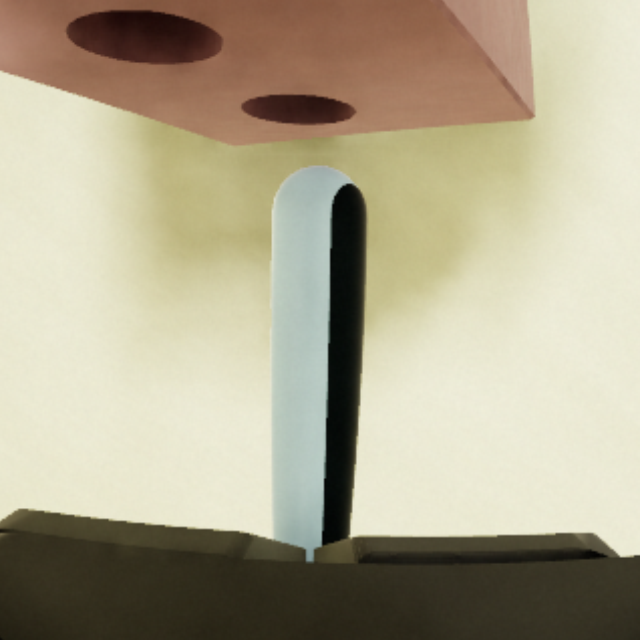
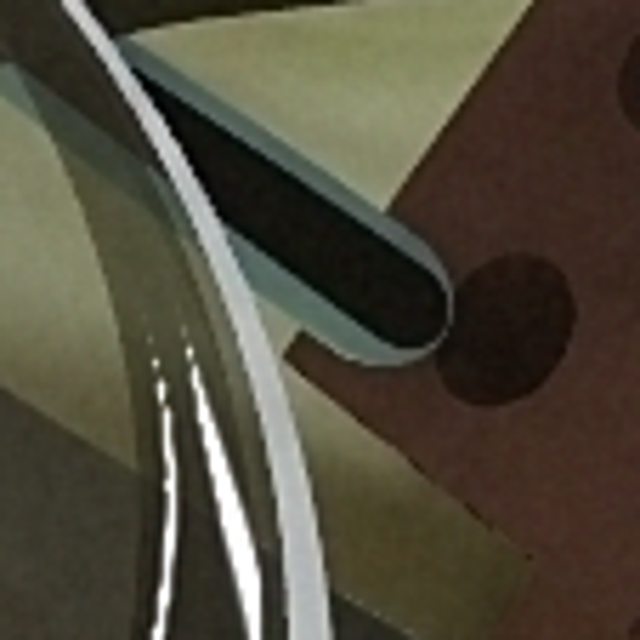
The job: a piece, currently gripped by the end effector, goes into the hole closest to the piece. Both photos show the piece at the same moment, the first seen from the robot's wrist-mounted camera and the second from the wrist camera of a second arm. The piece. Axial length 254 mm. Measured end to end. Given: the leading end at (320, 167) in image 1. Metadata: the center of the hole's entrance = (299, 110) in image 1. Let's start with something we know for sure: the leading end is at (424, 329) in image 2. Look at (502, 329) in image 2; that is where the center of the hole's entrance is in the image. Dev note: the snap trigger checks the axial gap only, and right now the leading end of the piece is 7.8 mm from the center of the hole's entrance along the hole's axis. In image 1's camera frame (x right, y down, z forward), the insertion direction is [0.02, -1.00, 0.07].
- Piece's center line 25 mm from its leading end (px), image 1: (314, 338)
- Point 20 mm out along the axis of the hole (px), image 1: (296, 248)
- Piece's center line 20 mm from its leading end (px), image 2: (273, 220)
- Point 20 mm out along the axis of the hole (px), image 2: (339, 229)
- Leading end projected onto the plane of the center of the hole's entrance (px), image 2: (488, 369)
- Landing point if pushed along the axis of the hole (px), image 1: (321, 116)

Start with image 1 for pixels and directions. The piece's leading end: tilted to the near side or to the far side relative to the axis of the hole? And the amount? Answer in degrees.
Far side, 5°

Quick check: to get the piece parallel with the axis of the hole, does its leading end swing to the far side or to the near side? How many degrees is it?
Near side, 5°

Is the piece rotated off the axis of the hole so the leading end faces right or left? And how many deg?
Right, 1°

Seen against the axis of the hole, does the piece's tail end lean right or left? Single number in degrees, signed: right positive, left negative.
-1

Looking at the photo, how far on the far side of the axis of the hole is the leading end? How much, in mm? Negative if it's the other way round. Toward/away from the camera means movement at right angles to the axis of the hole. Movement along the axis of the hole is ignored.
3.1

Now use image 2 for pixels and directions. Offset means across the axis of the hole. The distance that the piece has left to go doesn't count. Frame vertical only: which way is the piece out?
Toward the bottom

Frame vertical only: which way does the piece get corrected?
Toward the top
